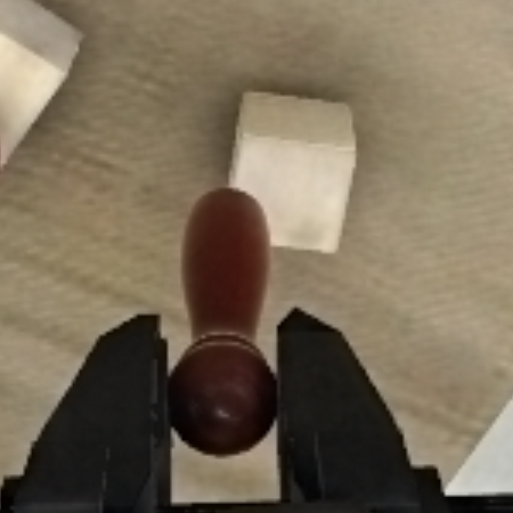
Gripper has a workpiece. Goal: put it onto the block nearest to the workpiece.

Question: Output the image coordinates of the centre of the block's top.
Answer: x=290, y=197
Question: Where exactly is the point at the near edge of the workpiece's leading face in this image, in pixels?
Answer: x=224, y=186
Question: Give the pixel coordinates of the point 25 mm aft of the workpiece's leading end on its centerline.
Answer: x=225, y=279
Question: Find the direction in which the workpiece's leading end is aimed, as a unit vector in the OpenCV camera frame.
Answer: [0.00, -0.29, 0.96]
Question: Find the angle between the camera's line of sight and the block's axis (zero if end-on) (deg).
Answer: 28.5
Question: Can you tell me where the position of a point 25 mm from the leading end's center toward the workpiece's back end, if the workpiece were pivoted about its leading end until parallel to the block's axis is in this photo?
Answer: x=225, y=286
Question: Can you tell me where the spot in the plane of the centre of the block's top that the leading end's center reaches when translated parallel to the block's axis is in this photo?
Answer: x=227, y=174
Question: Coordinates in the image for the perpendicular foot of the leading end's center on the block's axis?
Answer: x=295, y=247
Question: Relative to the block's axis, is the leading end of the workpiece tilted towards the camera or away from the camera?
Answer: Away
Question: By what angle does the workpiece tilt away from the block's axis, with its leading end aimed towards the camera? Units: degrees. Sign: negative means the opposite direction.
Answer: -3.3
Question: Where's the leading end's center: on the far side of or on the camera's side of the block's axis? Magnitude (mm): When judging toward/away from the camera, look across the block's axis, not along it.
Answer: 6.9 mm to the camera's side
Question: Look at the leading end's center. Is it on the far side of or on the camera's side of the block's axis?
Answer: Camera's side
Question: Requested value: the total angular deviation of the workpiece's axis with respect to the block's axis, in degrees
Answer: 3.4
